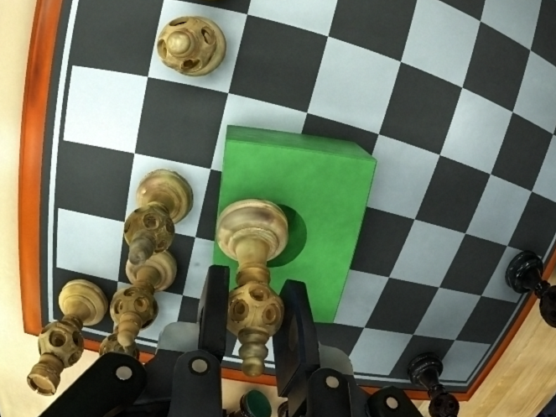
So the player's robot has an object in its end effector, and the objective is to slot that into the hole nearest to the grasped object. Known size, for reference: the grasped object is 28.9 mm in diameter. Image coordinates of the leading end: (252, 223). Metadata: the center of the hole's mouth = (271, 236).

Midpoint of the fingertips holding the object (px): (250, 293)
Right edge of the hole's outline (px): (307, 231)
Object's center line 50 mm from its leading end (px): (254, 328)
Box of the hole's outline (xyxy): [236, 203, 306, 267]
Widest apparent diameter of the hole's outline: 71 px
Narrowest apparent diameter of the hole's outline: 63 px
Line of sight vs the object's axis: 43.6 degrees
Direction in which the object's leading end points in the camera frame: [0.03, -0.71, 0.70]
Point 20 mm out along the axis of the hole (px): (276, 258)
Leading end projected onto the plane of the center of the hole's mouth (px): (251, 215)
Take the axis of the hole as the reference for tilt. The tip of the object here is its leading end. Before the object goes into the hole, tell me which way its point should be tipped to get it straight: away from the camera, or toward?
Away
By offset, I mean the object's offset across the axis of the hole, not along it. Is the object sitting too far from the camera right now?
No
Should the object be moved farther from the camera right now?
Yes
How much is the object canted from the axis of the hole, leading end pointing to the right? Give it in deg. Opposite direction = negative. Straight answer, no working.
4.3
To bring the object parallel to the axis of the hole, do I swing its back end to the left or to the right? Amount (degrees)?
Right, 4.3 degrees
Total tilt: 19.5 degrees
